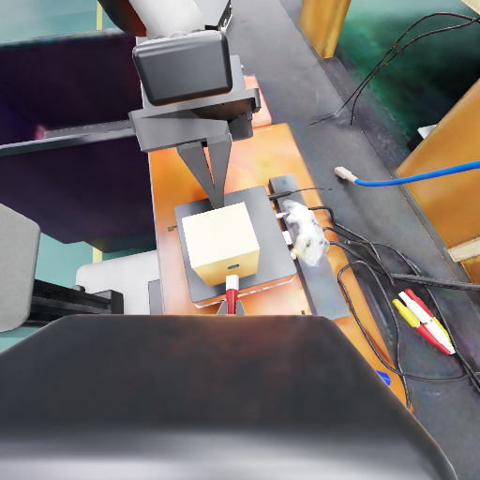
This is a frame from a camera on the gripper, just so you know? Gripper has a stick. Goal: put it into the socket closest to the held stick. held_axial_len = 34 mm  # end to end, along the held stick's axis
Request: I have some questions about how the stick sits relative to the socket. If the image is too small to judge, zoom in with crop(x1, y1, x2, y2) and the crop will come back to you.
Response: crop(200, 230, 300, 330)
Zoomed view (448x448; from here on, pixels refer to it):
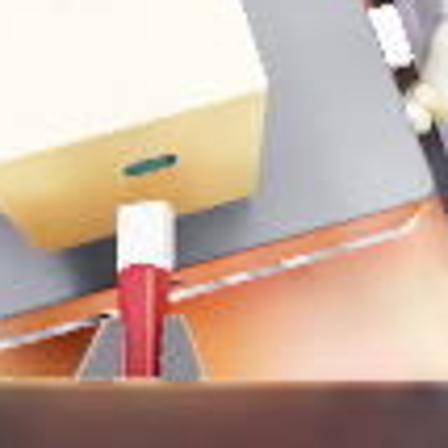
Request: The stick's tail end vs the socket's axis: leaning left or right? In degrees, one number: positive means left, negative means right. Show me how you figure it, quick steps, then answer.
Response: Leading end at (146, 205)
20 mm back along its center line: (144, 333)
If it were straight, that would be at (179, 328)
The difference has a component of 35.2 px left
At about 6.52 px/mm, that's 35.2 / 6.52 = 5.4 mm
Its tail end leans asin(5.4 / 20) = 16° that way, so its leading end points right
Final answer: 16
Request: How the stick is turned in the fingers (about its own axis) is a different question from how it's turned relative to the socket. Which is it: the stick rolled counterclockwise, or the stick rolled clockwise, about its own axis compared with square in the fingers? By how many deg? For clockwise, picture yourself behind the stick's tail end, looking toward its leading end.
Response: Hard to tell from this view: probably between 5 degrees counterclockwise and 45 degrees counterclockwise. I'd look again from closer, or from another side.
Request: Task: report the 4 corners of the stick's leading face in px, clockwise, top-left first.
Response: (119, 205), (163, 200), (173, 206), (129, 210)
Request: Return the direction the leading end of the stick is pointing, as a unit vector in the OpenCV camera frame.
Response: [0.00, -0.92, 0.39]
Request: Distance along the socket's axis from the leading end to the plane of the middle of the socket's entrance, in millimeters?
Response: 8.0 mm
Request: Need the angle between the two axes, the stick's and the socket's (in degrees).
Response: 16
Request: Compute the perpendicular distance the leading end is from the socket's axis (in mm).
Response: 6.2
